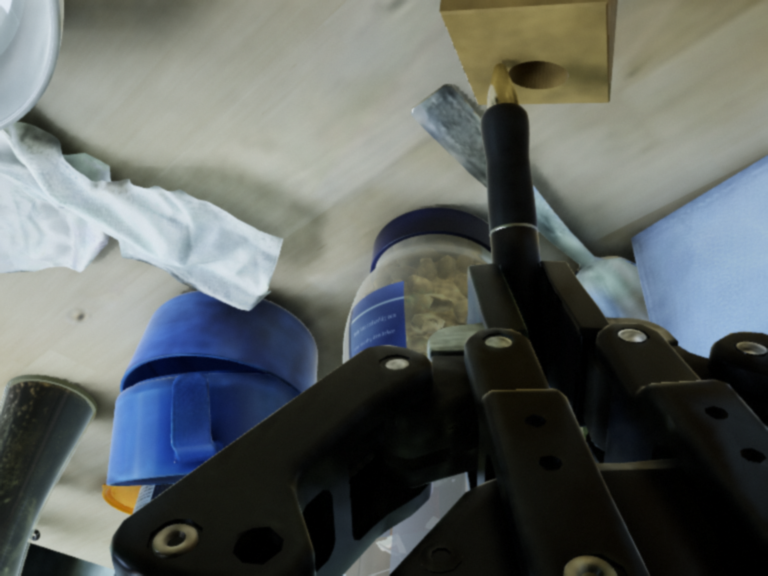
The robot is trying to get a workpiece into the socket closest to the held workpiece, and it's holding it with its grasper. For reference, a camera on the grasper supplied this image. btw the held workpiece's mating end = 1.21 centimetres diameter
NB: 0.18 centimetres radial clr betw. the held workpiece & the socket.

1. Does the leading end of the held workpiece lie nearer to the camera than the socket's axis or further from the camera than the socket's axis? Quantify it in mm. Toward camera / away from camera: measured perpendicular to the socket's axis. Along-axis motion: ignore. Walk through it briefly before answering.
Leading end at (499, 66), socket at (538, 75)
Gap along the axis ≈ 1.2 mm
Pushed straight in, it lands at (500, 61)
Its miss has a component of 12.0 px nearer to the camera
Scale that way ≈ 1.84 px/mm
Offset = 12.0 / 1.84 = 6.5 mm
Answer: Nearer, 6.5 mm
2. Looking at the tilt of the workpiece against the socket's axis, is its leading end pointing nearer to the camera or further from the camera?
Further
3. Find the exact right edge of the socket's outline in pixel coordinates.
(568, 77)
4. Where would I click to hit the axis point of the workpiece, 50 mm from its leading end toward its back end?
(515, 246)
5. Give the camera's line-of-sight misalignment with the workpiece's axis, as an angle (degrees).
56°
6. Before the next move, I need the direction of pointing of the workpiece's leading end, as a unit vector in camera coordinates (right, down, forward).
[-0.02, -0.95, 0.30]
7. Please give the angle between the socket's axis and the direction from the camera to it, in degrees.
63°
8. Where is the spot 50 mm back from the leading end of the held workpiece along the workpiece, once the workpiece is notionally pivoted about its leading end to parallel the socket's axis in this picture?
(479, 253)
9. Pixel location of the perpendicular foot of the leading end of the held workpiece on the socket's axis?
(537, 79)
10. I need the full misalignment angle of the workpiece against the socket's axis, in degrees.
12°
